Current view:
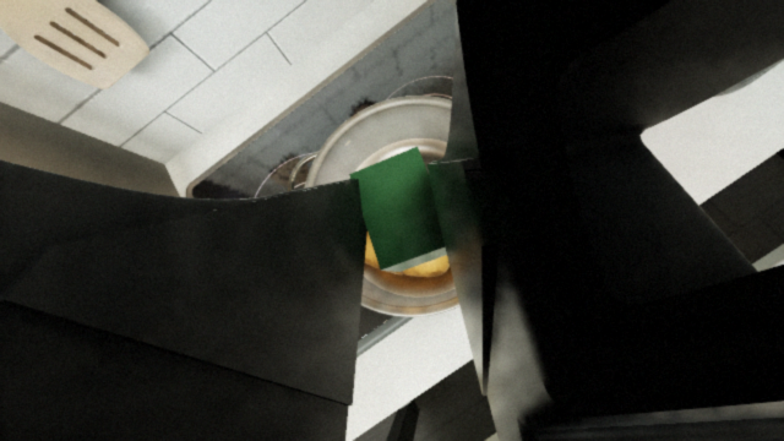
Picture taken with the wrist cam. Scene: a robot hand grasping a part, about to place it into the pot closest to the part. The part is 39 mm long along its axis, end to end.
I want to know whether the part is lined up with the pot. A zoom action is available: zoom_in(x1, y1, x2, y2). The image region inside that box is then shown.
zoom_in(170, 1, 610, 441)
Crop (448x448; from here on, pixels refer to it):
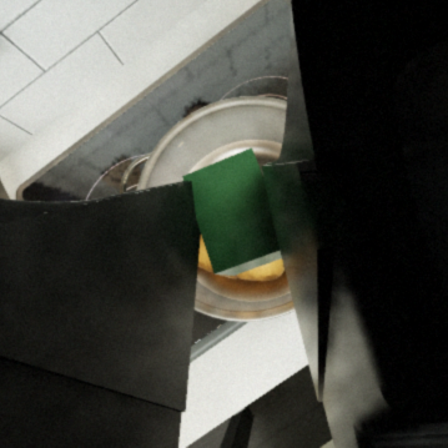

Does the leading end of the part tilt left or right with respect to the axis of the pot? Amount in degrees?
0°

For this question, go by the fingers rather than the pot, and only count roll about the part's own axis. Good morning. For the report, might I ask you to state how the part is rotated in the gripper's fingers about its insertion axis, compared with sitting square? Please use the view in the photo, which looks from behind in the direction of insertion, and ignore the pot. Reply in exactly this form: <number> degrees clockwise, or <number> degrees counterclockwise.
11 degrees counterclockwise

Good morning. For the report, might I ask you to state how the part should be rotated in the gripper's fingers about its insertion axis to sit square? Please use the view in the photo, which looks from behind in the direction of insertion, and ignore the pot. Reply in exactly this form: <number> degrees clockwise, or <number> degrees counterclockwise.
11 degrees clockwise

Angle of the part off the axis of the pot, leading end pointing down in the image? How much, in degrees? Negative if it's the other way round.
1

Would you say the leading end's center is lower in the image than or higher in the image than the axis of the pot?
Lower

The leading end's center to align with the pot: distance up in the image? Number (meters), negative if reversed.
0.0167
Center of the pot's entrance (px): (241, 201)
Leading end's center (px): (247, 228)
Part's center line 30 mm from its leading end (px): (237, 214)
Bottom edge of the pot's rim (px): (242, 315)
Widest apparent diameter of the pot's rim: 221 px
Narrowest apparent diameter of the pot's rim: 212 px
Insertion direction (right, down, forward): [0.19, 0.17, 0.97]
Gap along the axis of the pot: 0.0165 m
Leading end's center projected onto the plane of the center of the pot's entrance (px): (251, 232)
